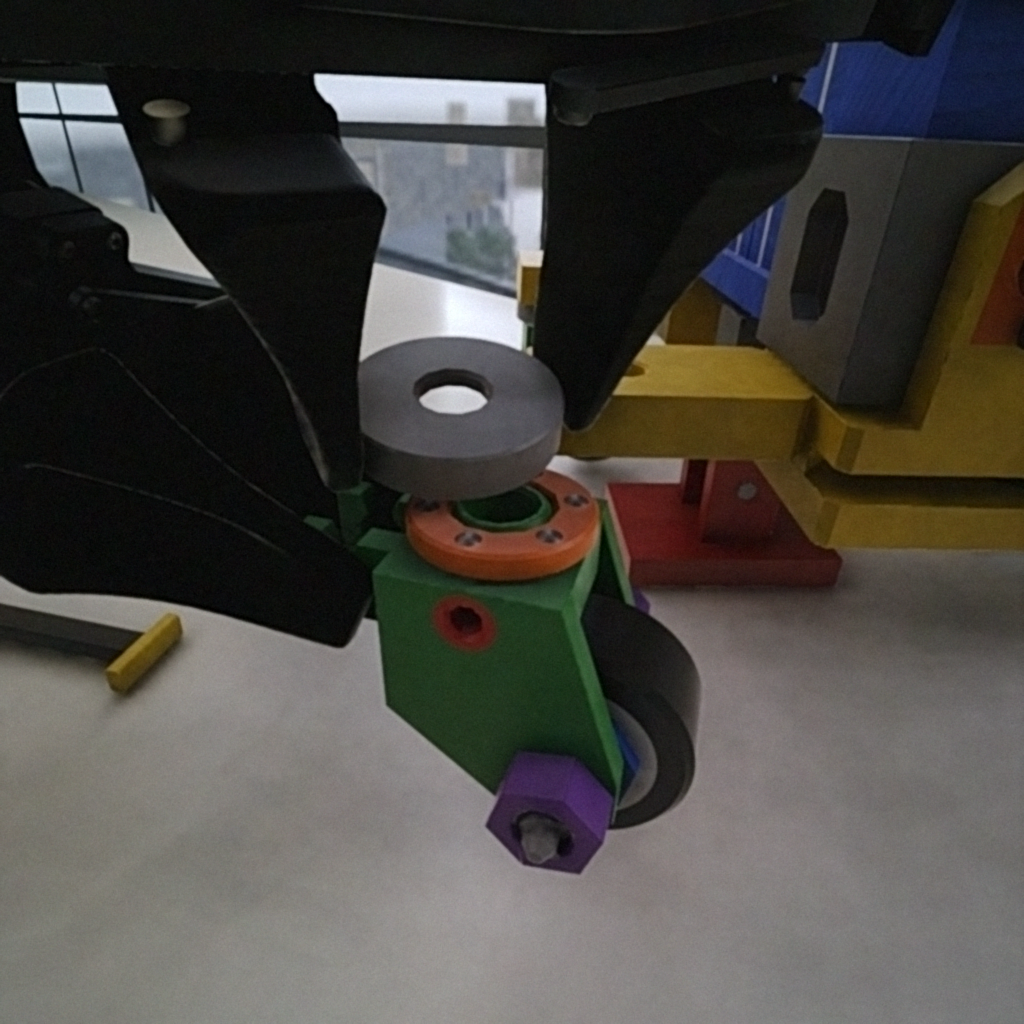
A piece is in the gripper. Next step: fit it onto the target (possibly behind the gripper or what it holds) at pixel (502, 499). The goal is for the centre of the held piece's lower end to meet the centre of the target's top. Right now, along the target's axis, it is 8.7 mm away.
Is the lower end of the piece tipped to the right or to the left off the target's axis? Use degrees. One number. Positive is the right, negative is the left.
-1.4
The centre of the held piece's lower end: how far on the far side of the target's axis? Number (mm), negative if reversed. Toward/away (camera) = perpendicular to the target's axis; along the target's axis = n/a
15.6
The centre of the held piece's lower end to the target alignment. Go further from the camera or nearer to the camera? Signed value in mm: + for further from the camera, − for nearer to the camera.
-15.6
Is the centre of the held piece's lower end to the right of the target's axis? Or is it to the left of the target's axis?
Left
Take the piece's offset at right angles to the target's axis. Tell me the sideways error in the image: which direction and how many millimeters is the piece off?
Left, 10.4 mm
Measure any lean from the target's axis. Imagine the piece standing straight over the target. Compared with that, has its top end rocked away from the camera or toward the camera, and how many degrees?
Toward the camera, 13.3 degrees.
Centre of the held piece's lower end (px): (453, 430)
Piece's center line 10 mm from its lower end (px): (453, 391)
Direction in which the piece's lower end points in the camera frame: [-0.06, 0.73, 0.68]
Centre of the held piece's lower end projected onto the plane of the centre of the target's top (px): (454, 466)
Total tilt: 13.4°
